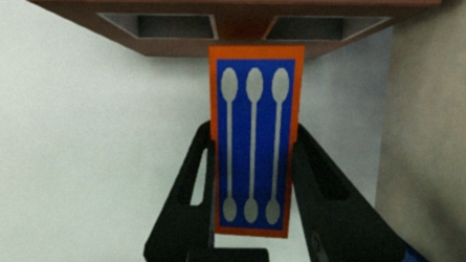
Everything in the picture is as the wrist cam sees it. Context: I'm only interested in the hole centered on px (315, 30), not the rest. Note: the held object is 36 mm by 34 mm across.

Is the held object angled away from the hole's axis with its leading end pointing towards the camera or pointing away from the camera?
Towards
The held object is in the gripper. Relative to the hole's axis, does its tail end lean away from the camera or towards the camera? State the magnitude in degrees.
10 deg away
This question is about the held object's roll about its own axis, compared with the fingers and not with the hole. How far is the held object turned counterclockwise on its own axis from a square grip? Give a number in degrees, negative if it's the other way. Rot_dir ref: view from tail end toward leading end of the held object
+7
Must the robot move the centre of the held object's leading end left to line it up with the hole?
No
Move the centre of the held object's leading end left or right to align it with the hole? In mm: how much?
25.0 mm right
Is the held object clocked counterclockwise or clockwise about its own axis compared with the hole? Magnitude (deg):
5 deg counterclockwise
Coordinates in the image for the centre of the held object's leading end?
[255, 45]
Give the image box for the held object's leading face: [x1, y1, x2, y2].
[208, 45, 304, 46]
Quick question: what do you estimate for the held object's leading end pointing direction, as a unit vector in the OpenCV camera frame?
[0.00, -0.95, -0.31]
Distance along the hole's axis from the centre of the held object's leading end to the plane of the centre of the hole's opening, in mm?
6.1 mm
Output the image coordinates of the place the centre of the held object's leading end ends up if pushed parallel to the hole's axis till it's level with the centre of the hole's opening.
[256, 31]
